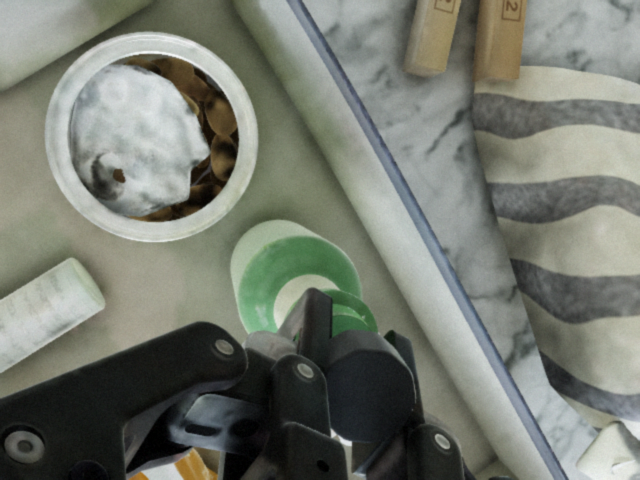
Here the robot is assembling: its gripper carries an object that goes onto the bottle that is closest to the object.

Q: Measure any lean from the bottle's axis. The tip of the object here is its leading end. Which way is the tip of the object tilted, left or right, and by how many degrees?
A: Right, 3 degrees

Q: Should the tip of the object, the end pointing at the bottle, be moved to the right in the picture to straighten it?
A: No

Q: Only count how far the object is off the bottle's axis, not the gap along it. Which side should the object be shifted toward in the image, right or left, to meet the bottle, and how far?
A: Left, 1 mm

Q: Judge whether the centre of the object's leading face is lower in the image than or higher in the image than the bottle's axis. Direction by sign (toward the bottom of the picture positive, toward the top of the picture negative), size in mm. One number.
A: 1

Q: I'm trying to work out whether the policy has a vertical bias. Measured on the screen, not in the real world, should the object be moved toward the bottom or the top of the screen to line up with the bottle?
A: Top

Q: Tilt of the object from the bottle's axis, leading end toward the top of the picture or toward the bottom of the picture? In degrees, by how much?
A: Up, 5°

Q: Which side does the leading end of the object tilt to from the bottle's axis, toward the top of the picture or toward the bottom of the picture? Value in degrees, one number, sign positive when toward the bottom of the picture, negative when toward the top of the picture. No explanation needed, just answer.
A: -5
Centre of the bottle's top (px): x=340, y=352
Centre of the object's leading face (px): x=355, y=373
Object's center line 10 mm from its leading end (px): x=362, y=389
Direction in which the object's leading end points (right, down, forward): [-0.11, -0.18, 0.98]
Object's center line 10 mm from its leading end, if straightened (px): x=364, y=385
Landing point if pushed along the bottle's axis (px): x=344, y=357
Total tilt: 6°
